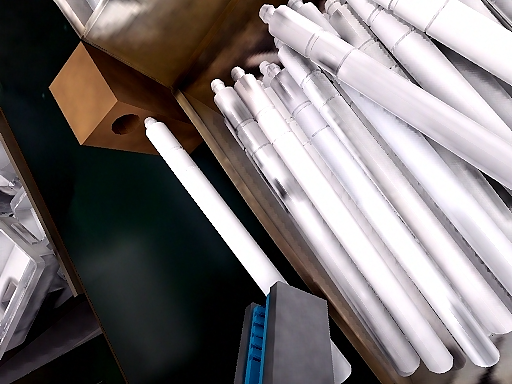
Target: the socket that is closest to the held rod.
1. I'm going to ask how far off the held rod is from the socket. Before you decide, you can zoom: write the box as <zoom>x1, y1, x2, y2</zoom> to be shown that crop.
<zoom>70, 90, 190, 210</zoom>
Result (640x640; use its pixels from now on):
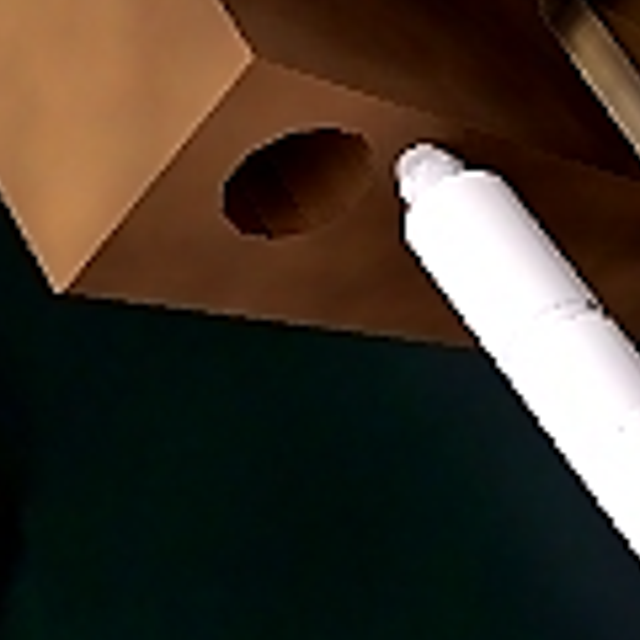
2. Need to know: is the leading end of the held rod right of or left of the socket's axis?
Right
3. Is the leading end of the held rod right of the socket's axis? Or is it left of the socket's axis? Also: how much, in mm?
11.1 mm right
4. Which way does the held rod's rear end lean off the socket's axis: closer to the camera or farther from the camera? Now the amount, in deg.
9° closer
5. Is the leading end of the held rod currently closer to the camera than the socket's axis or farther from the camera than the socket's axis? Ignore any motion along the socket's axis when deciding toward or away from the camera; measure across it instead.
Farther
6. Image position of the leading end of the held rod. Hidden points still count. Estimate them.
(420, 165)
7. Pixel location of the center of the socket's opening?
(301, 184)
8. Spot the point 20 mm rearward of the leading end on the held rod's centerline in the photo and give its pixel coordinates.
(516, 291)
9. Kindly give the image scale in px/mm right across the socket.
10.3
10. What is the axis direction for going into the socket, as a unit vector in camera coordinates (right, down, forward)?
[-0.56, -0.80, 0.22]
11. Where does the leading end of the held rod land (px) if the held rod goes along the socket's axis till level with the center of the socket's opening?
(412, 152)
